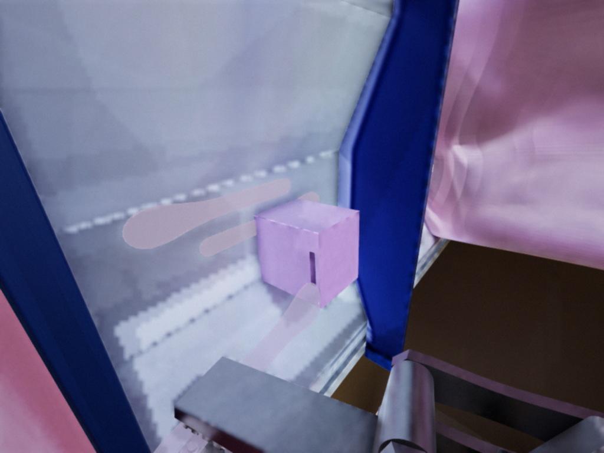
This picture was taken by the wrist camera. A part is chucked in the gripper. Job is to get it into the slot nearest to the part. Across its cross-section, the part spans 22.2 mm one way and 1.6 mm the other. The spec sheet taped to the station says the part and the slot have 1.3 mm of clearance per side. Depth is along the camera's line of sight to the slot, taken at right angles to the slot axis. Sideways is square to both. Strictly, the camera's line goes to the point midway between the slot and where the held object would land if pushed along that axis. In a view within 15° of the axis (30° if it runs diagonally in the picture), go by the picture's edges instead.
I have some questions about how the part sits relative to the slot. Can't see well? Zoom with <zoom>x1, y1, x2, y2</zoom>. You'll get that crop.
<zoom>200, 190, 390, 380</zoom>
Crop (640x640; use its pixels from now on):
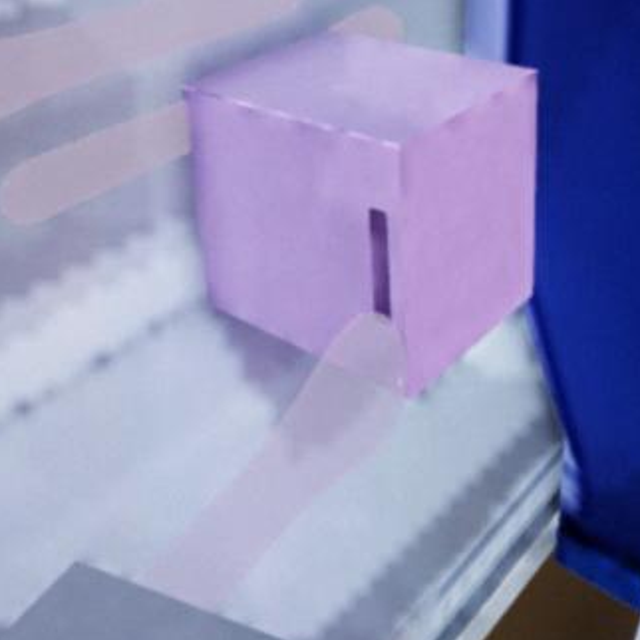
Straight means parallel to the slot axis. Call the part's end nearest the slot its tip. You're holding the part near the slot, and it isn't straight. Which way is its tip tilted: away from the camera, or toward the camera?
away
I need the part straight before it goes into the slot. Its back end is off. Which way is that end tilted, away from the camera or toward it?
Toward the camera.
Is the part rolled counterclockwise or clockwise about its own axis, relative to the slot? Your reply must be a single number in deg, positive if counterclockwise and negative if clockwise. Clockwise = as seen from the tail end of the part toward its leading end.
+19
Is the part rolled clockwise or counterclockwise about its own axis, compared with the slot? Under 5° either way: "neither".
counterclockwise
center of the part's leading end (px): [400, 343]
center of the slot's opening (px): [380, 267]
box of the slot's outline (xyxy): [368, 206, 391, 326]
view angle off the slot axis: 49°
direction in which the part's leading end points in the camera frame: [0.43, -0.23, 0.87]
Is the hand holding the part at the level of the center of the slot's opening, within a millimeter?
yes
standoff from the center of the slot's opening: 0.5 mm
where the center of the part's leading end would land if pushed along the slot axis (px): [402, 342]
